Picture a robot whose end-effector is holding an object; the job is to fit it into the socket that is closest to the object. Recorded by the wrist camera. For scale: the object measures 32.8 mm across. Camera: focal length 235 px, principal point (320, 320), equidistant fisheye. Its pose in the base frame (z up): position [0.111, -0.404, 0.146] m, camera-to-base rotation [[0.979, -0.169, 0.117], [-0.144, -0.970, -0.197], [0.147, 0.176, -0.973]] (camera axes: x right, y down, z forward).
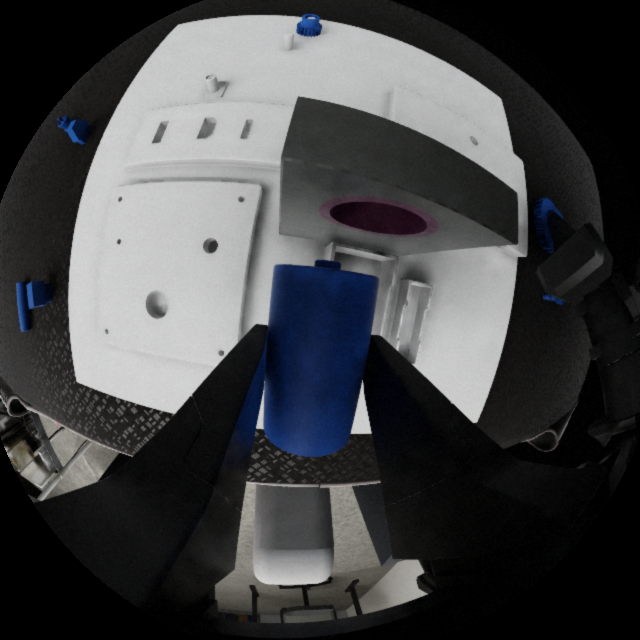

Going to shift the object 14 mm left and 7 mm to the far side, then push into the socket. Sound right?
Not yet. That move goes the wrong way. Move the object 14 mm right and 7 mm to the far side. Then push it straight in.

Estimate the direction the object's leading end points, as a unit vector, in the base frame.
[0.26, 0.96, 0.02]

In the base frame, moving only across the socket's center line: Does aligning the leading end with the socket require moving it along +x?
yes

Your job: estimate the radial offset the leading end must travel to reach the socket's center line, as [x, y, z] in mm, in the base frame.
[14.8, -4.6, -2.7]

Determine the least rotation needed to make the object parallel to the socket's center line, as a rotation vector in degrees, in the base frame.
[-1, 0, -2]

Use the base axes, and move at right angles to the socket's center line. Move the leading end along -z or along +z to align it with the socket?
-z
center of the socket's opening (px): (378, 220)
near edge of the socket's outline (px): (385, 203)
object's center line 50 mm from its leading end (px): (309, 405)
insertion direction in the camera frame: [0.15, -0.98, -0.15]
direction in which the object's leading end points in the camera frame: [0.12, -0.98, -0.18]
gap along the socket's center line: 18 mm
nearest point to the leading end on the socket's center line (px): (371, 270)
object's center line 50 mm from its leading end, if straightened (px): (305, 406)
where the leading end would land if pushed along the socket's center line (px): (336, 208)
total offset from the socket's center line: 16 mm
